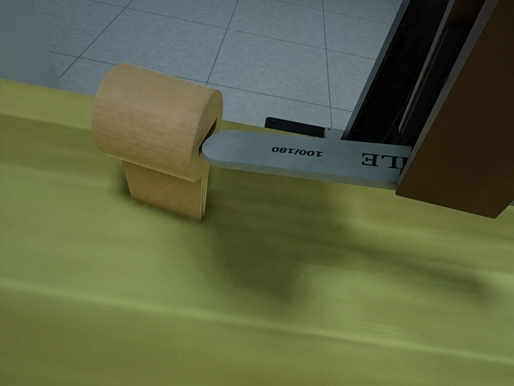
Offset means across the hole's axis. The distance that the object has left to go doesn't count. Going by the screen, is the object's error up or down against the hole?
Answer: The error is down on the screen.

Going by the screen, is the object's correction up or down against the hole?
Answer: The correction is up on the screen.

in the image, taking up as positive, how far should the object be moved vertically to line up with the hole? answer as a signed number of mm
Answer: +3.5 mm

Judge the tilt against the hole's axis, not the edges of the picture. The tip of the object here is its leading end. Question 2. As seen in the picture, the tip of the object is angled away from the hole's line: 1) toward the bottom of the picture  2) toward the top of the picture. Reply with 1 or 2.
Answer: 1

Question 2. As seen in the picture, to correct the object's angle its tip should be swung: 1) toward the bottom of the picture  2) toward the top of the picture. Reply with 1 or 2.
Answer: 2

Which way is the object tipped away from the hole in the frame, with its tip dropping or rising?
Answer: dropping

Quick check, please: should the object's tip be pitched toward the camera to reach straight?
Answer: Yes

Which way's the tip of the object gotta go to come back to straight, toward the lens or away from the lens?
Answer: Toward

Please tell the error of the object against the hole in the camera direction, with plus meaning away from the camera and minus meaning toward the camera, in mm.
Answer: -11.1 mm

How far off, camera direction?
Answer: 11.1 mm too close to the camera.
